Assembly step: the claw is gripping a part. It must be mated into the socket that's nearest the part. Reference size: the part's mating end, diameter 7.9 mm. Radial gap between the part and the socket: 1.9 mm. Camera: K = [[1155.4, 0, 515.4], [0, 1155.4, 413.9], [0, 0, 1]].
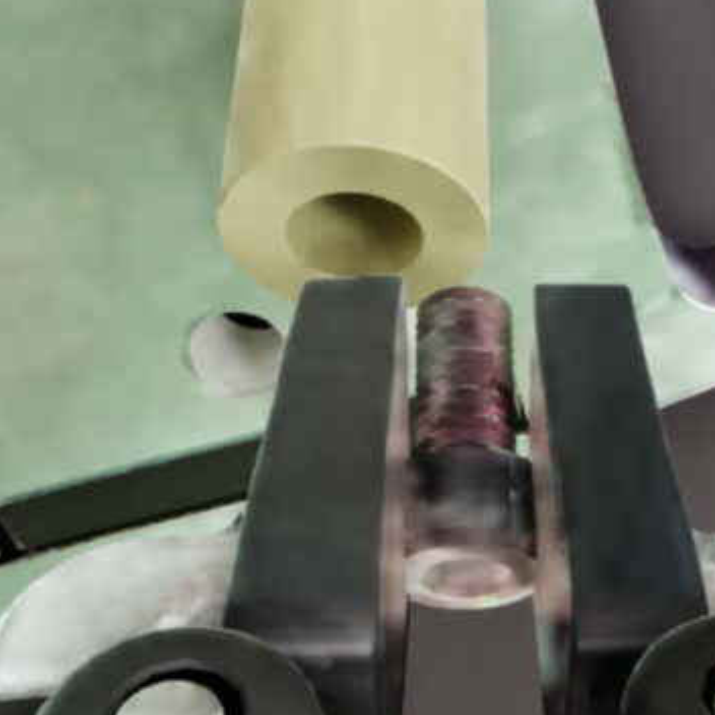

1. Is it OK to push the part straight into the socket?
No. Swing the part's tail end 2.3° away from the camera, pivoting on its leading end. Shift the part 9 mm left. Then push it straight in.
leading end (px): (464, 316)
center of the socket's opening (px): (355, 237)
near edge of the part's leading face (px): (466, 286)
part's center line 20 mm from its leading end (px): (466, 534)
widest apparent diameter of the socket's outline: 139 px
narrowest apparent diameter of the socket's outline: 86 px
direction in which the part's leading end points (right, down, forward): [-0.03, -0.85, 0.53]
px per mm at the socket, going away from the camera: 7.3
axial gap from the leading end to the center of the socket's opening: 8 mm
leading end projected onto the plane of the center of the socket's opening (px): (463, 239)
